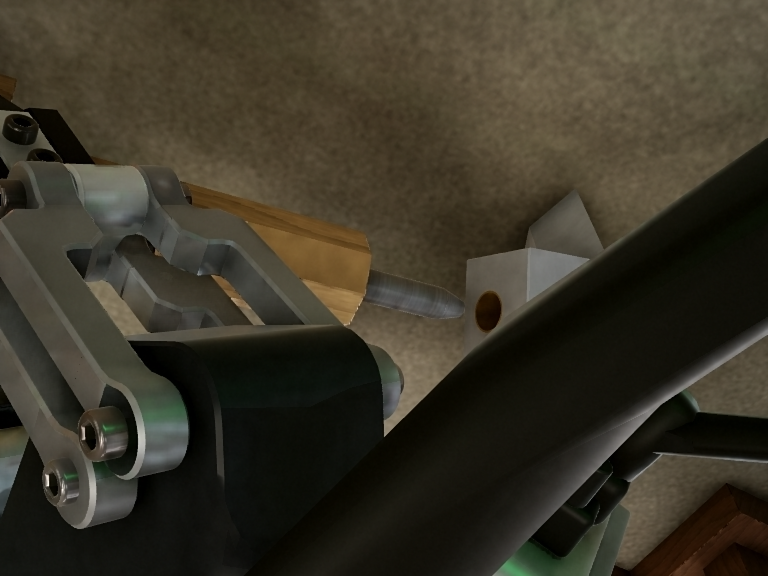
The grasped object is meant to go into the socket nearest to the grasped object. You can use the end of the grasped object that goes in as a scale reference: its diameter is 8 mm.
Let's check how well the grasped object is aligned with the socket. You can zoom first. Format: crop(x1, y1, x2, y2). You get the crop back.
crop(380, 220, 570, 410)
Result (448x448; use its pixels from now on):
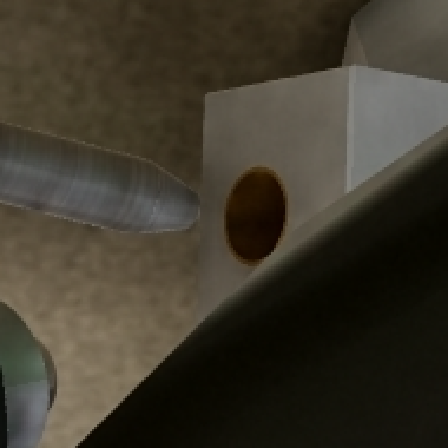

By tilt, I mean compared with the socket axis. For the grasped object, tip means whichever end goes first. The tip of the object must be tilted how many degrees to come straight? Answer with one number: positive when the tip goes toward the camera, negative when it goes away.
-9°

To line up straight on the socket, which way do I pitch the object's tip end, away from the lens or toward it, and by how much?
Away from the lens, 9°

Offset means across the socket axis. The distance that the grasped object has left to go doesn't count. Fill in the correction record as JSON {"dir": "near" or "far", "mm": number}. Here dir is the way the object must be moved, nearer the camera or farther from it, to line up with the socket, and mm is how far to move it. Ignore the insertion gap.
{"dir": "far", "mm": 5.7}

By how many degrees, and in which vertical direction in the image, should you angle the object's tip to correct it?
6° up
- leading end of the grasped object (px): (191, 210)
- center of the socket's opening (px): (255, 215)
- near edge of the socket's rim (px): (284, 220)
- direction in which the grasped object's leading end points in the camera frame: [0.89, 0.23, 0.39]
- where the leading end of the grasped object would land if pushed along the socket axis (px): (288, 223)
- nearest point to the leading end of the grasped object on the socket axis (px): (159, 202)
